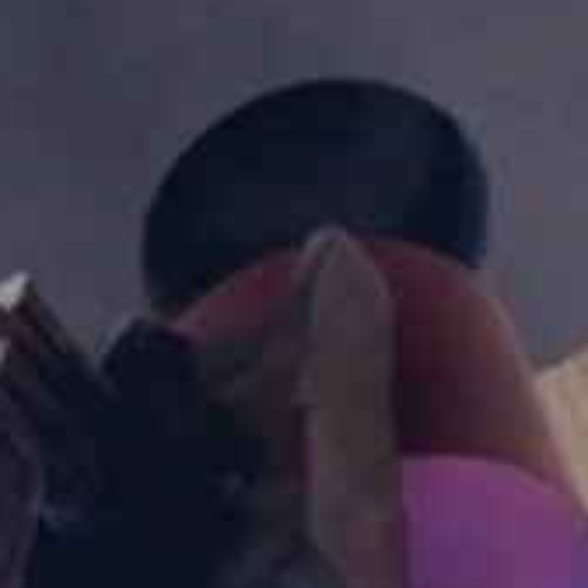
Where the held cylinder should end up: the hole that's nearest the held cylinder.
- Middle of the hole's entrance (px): (319, 243)
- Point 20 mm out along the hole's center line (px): (335, 301)
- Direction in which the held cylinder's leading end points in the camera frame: [-0.18, -0.58, 0.79]
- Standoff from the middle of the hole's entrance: 35.4 mm
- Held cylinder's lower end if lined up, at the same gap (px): (351, 355)
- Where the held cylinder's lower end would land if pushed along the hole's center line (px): (298, 275)

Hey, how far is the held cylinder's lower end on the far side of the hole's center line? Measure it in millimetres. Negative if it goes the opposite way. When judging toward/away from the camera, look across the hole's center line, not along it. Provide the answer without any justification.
3.5

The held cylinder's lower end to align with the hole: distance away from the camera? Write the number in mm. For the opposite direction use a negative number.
-3.5
